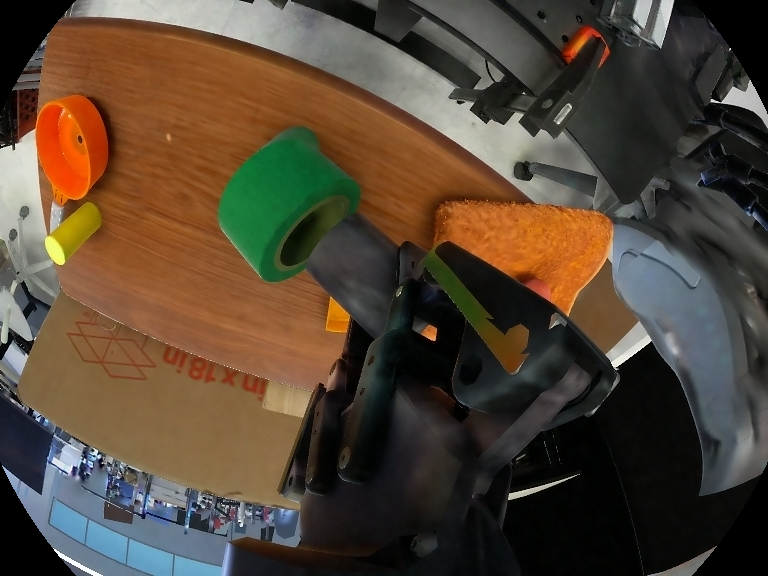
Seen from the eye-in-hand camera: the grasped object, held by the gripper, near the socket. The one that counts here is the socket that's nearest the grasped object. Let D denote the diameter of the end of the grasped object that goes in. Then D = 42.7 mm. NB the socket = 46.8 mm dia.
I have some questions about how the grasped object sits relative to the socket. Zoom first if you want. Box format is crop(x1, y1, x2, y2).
crop(250, 130, 480, 360)
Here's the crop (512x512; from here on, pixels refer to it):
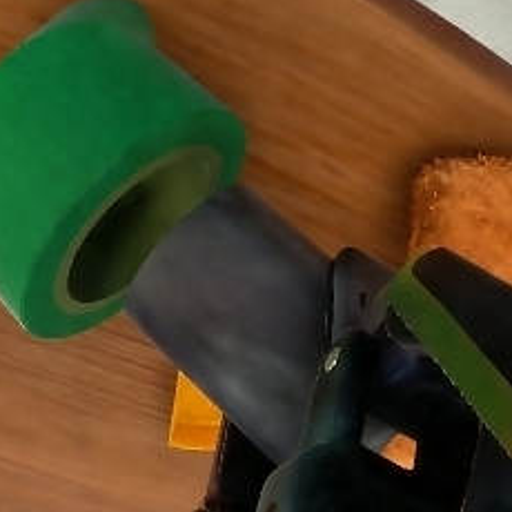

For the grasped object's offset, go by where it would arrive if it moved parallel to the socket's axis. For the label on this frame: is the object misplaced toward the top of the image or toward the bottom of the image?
Top

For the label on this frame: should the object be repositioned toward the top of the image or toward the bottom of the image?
Bottom

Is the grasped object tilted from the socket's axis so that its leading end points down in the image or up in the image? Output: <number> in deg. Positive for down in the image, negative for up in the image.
1.2

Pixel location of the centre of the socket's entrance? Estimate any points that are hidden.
(141, 233)

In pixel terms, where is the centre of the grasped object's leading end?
(190, 254)

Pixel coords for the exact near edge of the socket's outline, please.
(111, 205)

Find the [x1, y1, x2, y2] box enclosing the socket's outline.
[67, 158, 210, 302]

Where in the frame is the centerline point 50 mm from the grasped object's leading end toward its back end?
(346, 399)

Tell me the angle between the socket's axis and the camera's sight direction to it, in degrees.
67.6°

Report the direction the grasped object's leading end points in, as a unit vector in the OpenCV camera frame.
[-0.73, -0.68, 0.08]

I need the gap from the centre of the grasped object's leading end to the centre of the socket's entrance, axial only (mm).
13.9 mm

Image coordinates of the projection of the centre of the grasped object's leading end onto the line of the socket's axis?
(179, 270)

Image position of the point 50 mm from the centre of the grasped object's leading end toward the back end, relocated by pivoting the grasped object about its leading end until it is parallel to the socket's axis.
(343, 402)

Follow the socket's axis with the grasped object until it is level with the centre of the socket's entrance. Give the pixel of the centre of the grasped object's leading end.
(152, 216)
